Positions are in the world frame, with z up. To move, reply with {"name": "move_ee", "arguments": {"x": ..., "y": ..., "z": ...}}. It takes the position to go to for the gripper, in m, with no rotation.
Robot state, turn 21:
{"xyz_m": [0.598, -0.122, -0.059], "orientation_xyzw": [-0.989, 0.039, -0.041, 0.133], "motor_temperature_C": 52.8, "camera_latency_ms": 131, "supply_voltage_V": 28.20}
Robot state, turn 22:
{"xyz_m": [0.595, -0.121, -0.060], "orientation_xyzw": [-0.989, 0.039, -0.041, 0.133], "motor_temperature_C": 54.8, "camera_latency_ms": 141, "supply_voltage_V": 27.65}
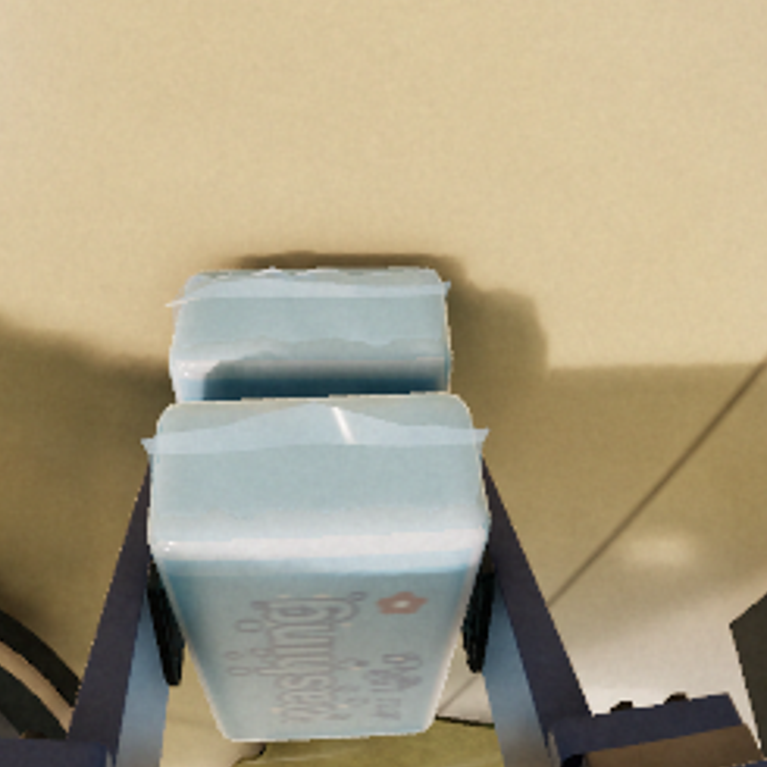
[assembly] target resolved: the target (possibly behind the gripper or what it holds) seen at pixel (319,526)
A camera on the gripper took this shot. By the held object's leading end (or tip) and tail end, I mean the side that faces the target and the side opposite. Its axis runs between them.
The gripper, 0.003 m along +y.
{"name": "move_ee", "arguments": {"x": 0.595, "y": -0.118, "z": -0.060}}
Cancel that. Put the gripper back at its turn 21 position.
{"name": "move_ee", "arguments": {"x": 0.598, "y": -0.122, "z": -0.059}}
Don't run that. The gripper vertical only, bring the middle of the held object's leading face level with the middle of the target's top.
{"name": "move_ee", "arguments": {"x": 0.595, "y": -0.121, "z": -0.066}}
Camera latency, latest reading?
141 ms
